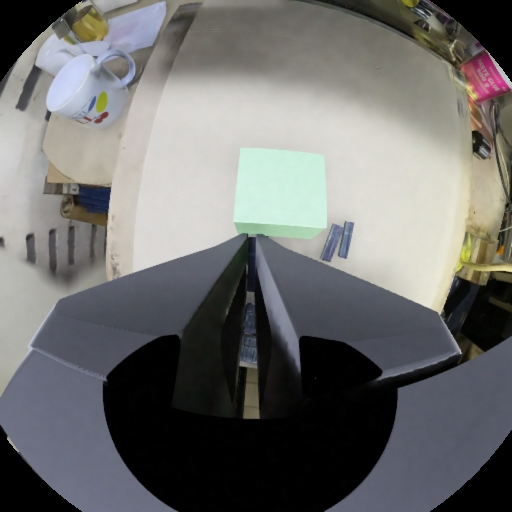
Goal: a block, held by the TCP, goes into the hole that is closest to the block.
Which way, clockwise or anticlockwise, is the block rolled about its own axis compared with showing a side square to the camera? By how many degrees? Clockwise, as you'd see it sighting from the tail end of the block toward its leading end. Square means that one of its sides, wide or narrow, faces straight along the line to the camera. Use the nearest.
Unclear from this view: probably between 24° clockwise and 16° anticlockwise. I'd look again from closer, or from another side.
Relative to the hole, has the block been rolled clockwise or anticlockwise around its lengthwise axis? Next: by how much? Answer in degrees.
Hard to tell from this view: somewhere between 14° clockwise and 26° anticlockwise. A closer look or another angle would help.
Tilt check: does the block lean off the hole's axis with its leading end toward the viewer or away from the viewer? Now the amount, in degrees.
Away, 1°
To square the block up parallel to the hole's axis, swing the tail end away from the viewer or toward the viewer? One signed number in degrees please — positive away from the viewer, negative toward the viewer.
+1
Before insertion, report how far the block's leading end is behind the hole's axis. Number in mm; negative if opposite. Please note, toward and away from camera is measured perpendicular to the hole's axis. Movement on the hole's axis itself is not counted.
-3
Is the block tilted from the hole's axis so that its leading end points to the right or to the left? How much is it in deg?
Left, 6°
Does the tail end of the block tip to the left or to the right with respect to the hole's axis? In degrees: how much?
Right, 6°
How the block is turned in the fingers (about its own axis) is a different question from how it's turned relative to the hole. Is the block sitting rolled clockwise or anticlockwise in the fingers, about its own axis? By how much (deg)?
Unclear from this view: probably between 26° clockwise and 14° anticlockwise. A closer look or another angle would help.
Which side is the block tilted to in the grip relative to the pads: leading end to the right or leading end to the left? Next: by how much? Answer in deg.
Left, 4°
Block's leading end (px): [252, 238]
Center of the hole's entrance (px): [252, 232]
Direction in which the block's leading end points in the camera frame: [-0.04, -0.99, 0.12]
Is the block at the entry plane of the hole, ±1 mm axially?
No
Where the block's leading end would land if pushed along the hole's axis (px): [252, 231]
